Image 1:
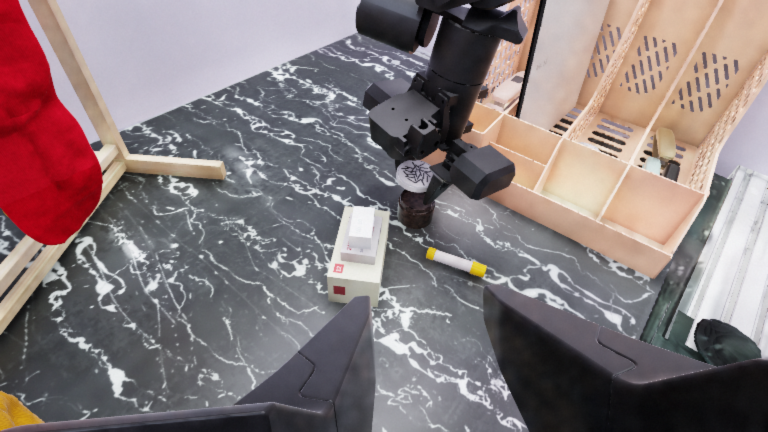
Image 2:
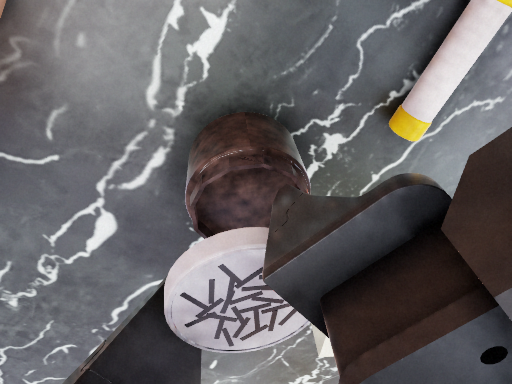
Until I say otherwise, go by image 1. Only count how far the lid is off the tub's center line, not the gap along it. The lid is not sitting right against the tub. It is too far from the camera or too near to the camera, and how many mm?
Too far from the camera, by 3.9 mm.
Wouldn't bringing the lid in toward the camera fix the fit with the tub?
Yes
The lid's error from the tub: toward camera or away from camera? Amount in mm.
Away from camera, 3.9 mm.
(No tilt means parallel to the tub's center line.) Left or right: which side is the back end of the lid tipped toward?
Right
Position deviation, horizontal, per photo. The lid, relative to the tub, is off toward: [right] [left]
Left
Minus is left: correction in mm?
5.0 mm
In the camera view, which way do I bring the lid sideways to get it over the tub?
To the right
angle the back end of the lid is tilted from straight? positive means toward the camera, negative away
+3°
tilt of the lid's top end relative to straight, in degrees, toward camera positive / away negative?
+3°
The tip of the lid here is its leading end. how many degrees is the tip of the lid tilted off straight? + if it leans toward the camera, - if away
-3°
